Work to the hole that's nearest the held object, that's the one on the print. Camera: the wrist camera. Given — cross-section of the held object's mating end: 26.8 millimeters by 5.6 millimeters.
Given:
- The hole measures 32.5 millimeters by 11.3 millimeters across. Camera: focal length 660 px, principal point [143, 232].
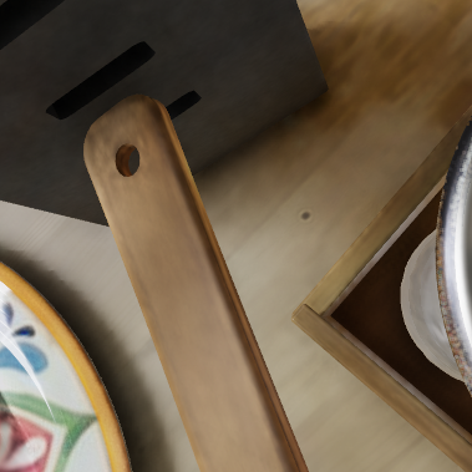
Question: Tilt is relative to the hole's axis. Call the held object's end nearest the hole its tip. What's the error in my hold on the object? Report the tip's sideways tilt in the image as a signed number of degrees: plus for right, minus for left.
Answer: 6°

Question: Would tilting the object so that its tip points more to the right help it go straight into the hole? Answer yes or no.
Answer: no

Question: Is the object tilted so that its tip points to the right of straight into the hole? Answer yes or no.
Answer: yes

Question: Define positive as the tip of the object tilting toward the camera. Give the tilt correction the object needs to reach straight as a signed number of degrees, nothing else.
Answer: 3

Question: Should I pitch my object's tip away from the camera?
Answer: No.

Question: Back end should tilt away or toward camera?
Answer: away

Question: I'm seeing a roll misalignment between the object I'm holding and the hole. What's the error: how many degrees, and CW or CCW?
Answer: 15° CCW
